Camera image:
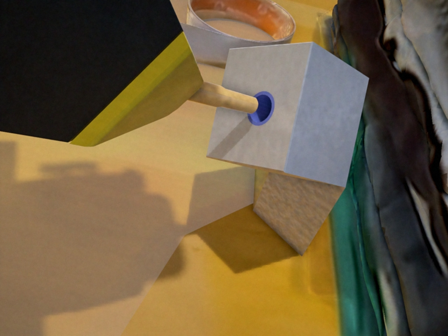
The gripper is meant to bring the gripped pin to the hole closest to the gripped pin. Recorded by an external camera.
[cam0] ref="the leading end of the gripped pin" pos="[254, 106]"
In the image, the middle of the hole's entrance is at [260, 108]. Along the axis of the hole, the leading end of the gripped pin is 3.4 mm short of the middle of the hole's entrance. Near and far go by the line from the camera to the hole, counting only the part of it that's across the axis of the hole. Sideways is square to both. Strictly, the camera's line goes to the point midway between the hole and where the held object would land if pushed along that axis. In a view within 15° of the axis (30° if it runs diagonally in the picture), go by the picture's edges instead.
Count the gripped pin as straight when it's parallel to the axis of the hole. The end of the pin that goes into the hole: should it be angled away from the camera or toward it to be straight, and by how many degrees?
Away from the camera, 12°
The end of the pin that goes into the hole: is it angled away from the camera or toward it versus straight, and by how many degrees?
Toward the camera, 12°
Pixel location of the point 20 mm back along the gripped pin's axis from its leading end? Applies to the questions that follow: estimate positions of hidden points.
[202, 92]
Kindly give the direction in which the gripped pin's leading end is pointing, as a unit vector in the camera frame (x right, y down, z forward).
[0.84, 0.14, 0.52]
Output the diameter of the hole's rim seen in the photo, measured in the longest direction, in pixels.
29 px
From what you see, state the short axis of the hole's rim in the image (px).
21 px
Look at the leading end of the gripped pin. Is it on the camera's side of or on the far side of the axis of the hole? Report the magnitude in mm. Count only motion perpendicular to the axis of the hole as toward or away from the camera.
Camera's side, 0.1 mm
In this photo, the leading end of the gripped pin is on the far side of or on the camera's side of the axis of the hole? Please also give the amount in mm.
Camera's side, 0.1 mm
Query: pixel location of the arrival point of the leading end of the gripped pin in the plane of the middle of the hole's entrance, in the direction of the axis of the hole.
[260, 108]
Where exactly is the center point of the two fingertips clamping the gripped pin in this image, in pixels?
[186, 82]
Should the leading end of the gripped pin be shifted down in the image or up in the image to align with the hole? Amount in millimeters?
0.0 mm
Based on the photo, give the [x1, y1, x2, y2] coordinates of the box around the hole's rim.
[249, 94, 271, 122]
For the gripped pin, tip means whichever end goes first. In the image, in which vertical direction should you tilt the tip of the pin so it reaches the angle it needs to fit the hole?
Down
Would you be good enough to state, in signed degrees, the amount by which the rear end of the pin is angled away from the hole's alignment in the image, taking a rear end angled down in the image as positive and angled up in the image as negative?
+6°
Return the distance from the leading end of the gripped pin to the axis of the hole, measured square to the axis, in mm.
0.1 mm
